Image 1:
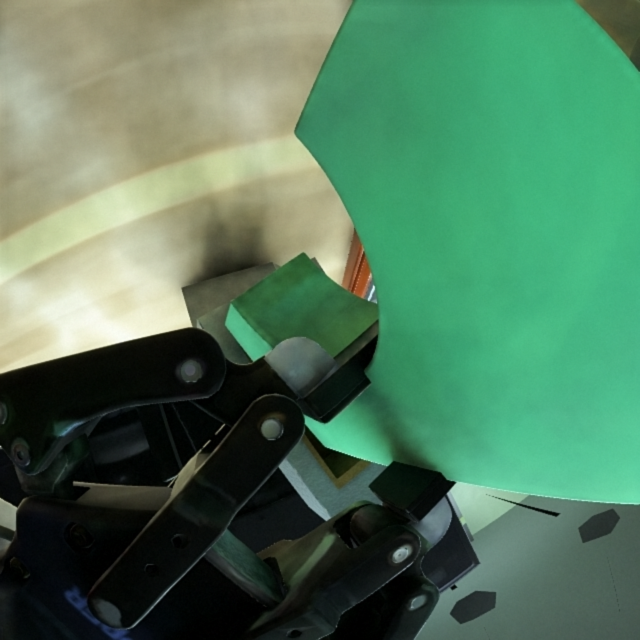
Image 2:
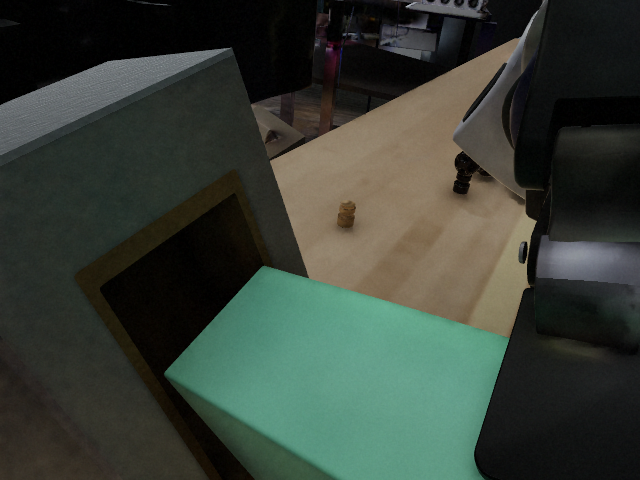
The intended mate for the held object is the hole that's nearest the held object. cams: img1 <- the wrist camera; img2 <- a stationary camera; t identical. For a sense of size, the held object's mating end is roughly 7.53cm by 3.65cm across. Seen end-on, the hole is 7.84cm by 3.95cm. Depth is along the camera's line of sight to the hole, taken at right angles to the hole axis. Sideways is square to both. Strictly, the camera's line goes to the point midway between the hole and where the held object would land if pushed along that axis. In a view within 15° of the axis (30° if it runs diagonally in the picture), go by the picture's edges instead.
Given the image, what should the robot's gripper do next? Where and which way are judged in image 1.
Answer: Turn the held object 6 degrees clockwise, as seen from its tail end. Shift the held object 1.7 cm down in the image and 0.9 cm away from the camera. Then guide it straight in.
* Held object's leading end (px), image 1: [302, 364]
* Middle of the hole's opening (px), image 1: [324, 395]
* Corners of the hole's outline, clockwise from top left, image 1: [248, 348], [313, 309], [391, 432], [336, 480]
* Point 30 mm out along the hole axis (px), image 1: [351, 392]
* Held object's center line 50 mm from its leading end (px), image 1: [346, 346]
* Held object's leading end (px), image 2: [271, 398]
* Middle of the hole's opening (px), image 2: [233, 353]
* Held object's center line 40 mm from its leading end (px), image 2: [392, 462]
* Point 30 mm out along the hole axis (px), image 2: [318, 396]
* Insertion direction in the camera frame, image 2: [-0.76, -0.18, 0.62]
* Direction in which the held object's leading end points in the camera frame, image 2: [-0.77, -0.18, 0.61]
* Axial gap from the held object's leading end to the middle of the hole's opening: 0.4 cm
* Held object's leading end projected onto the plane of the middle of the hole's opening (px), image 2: [261, 392]
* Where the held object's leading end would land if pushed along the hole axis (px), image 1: [300, 365]
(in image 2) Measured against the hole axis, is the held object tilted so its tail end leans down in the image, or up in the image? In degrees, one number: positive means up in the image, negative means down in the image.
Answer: +1
